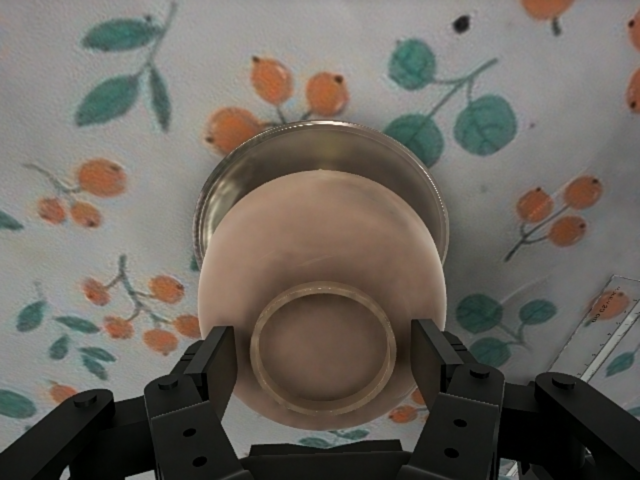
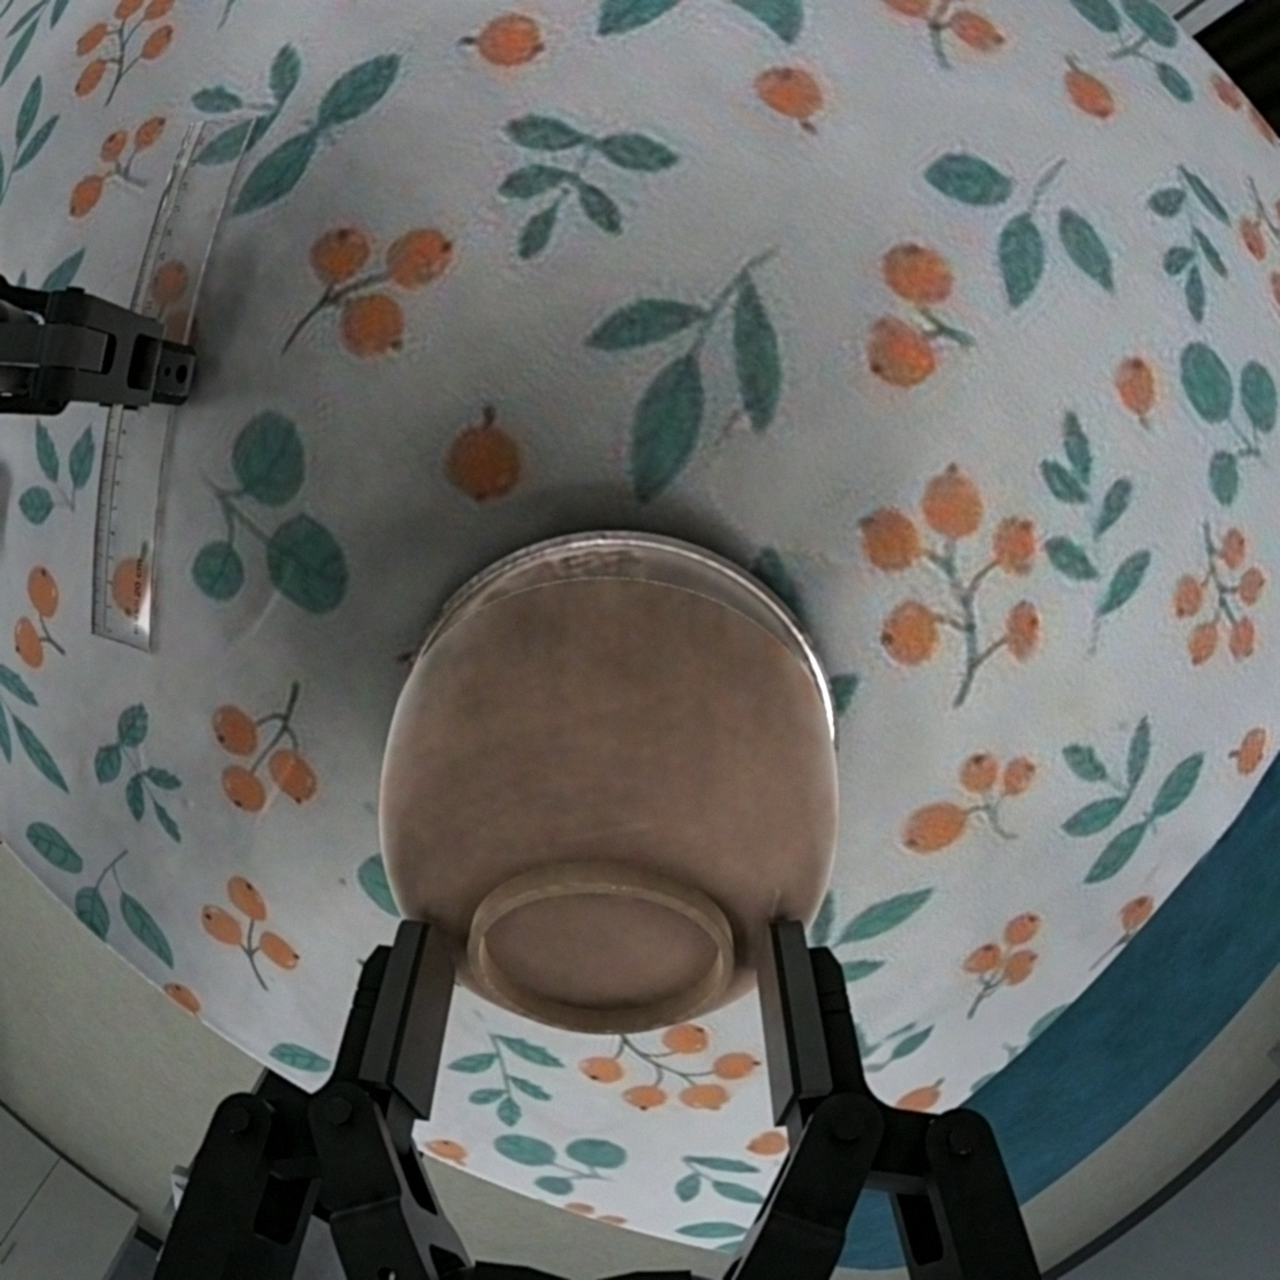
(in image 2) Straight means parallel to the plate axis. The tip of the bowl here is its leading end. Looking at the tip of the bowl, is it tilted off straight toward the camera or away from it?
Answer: Toward
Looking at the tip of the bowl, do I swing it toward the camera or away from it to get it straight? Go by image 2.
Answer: Away
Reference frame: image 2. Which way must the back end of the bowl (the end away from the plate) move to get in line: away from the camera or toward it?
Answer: Toward it
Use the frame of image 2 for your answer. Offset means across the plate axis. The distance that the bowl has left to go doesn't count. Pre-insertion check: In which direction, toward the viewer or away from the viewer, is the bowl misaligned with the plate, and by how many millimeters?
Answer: Toward the viewer, 6 mm
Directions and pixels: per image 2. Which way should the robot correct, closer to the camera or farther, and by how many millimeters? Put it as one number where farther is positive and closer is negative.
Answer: +6 mm
